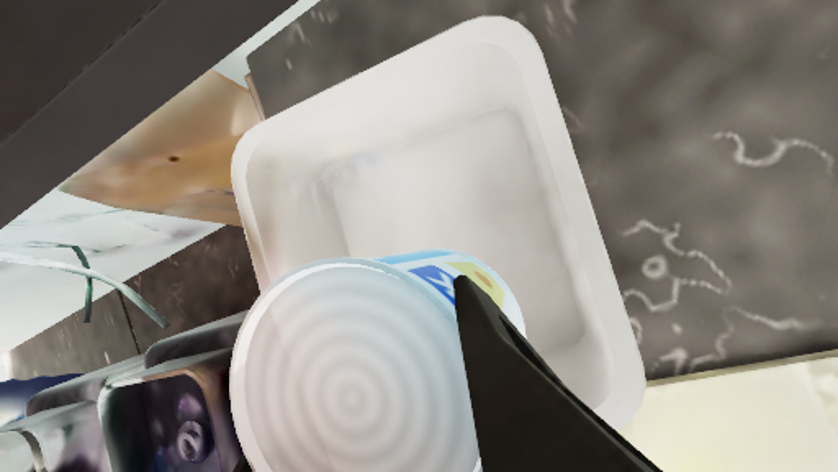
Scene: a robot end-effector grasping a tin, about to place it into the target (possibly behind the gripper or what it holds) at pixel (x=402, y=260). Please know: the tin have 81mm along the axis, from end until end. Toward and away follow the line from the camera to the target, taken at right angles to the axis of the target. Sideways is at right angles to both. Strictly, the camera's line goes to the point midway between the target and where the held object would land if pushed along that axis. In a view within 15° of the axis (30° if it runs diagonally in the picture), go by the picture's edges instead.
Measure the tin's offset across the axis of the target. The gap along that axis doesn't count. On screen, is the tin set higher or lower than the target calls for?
lower
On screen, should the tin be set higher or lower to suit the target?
higher
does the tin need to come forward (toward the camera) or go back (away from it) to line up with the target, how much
back, 1.3 mm
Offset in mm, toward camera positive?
1.3 mm
